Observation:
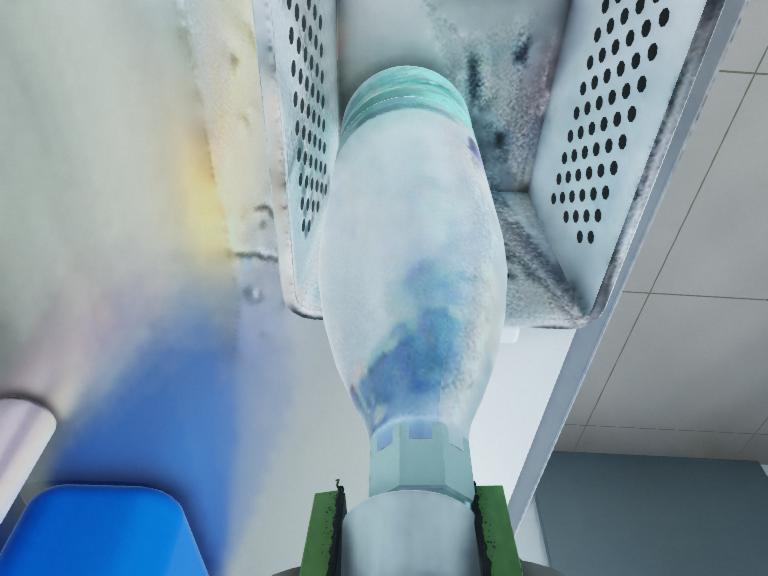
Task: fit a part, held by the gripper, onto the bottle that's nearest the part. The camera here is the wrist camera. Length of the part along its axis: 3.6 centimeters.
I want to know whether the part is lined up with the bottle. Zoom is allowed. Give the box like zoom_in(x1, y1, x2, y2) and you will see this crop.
zoom_in(300, 356, 520, 576)
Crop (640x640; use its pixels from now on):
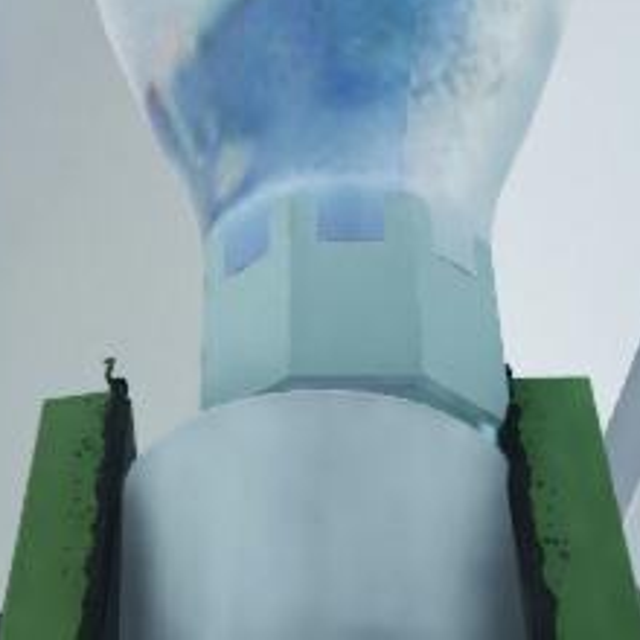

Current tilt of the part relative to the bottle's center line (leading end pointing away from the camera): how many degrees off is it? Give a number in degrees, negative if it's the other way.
0

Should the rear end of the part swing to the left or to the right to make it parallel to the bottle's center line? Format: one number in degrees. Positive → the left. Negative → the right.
0

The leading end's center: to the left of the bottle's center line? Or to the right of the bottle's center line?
left

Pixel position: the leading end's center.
(319, 487)

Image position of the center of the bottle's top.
(353, 458)

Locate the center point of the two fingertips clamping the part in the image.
(319, 469)

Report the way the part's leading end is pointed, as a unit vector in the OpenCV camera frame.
[0.01, -0.63, 0.77]

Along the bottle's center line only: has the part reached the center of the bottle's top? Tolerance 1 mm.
no
